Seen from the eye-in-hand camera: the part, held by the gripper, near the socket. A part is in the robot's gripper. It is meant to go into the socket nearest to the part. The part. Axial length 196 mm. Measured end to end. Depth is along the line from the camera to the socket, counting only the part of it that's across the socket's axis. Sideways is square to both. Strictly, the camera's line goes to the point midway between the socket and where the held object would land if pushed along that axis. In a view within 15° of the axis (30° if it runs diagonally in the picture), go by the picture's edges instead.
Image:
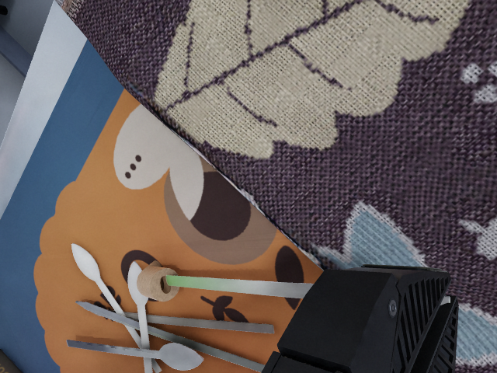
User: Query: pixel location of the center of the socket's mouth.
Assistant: (165, 284)
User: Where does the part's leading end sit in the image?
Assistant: (167, 280)
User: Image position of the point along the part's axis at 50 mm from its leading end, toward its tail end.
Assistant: (208, 283)
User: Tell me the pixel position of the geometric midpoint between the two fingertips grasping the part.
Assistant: (418, 287)
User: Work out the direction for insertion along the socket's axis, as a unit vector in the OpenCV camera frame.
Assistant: [-0.59, 0.15, 0.79]
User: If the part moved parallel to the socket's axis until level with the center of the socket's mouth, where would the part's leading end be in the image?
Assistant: (164, 279)
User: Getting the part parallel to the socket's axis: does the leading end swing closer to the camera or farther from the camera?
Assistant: farther
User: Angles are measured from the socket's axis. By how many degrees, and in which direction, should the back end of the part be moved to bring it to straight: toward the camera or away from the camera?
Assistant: 10°, toward the camera
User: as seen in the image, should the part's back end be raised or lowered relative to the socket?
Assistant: it should be lowered.
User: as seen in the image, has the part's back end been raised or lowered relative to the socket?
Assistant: it's been raised.
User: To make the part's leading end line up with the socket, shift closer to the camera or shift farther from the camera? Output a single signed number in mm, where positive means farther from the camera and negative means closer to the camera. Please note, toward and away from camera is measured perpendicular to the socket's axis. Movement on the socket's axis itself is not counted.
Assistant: 2.2
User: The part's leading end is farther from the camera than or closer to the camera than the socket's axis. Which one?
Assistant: closer
